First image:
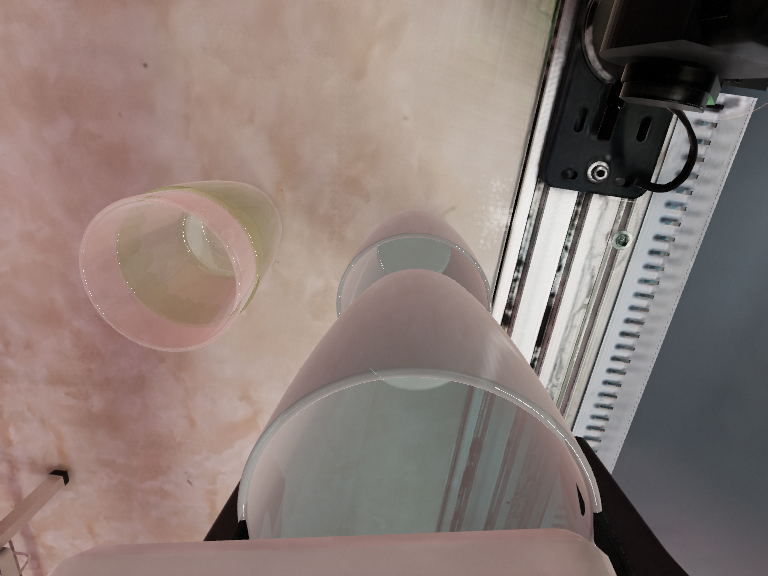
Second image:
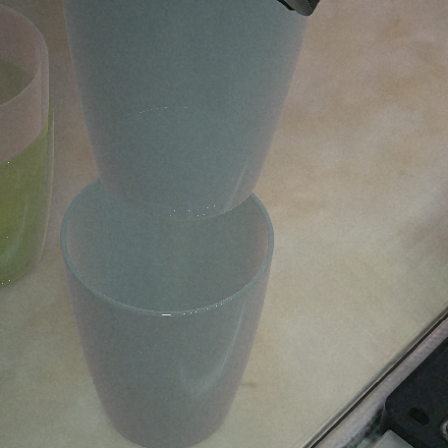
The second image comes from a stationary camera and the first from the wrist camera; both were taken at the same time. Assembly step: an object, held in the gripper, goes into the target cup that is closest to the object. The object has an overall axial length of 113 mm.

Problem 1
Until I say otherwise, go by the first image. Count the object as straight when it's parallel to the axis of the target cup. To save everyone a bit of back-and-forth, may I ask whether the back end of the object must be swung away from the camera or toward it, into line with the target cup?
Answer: Away
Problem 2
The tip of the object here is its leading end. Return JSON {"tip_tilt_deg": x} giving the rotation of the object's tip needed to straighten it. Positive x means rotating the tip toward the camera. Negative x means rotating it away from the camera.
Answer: {"tip_tilt_deg": 2.9}
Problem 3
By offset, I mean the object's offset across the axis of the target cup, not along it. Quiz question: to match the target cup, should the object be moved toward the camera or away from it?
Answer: Away from it
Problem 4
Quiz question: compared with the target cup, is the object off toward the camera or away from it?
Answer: Toward it
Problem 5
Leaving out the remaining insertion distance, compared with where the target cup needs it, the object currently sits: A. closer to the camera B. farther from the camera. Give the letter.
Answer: A
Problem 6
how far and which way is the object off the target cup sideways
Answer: 1.1 mm right
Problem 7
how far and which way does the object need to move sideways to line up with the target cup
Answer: 1.1 mm left
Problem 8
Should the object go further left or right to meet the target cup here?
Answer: left
